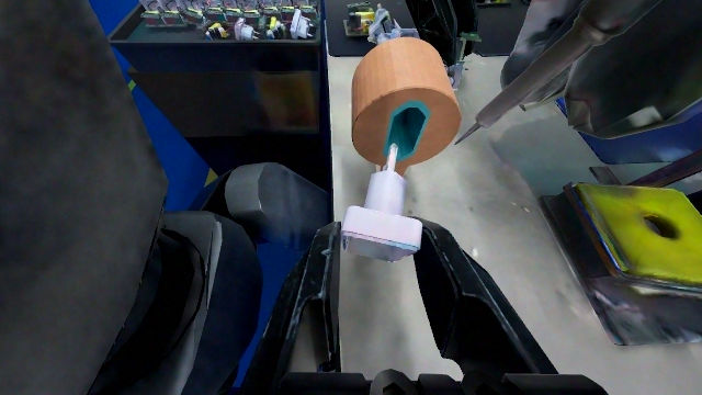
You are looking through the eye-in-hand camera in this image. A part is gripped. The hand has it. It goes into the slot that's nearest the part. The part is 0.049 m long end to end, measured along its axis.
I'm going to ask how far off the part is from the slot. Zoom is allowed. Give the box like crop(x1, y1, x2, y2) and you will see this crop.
crop(260, 40, 510, 290)
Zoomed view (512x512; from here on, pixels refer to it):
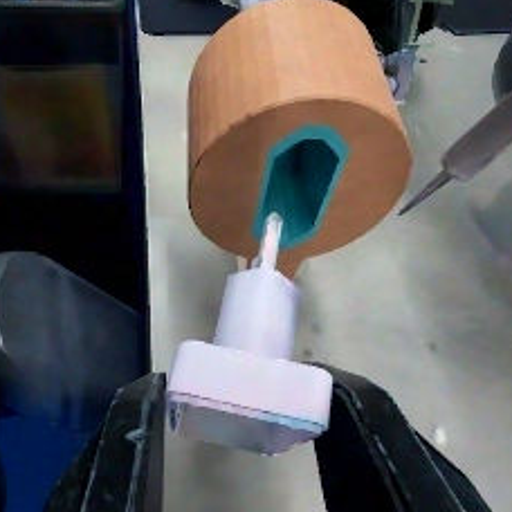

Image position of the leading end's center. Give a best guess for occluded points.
(266, 238)

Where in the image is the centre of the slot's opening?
(294, 197)

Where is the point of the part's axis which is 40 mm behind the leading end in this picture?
(238, 393)

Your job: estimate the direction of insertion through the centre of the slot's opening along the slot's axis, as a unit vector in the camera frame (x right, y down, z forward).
[0.00, -0.87, 0.49]

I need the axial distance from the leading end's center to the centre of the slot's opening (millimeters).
15 mm

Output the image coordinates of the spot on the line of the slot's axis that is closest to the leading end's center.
(302, 241)

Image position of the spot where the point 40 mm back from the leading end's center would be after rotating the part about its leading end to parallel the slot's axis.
(284, 391)

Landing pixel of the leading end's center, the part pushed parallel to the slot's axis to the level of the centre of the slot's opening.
(261, 193)

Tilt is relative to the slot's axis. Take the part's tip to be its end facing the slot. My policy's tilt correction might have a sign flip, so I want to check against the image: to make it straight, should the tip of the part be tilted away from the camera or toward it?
The tip should be tilted away from the camera.

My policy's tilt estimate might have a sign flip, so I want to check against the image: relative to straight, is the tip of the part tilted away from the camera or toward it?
The tip is tilted toward the camera.

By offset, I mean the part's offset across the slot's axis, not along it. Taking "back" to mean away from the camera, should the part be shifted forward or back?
back

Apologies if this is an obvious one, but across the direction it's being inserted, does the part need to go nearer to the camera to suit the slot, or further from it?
further
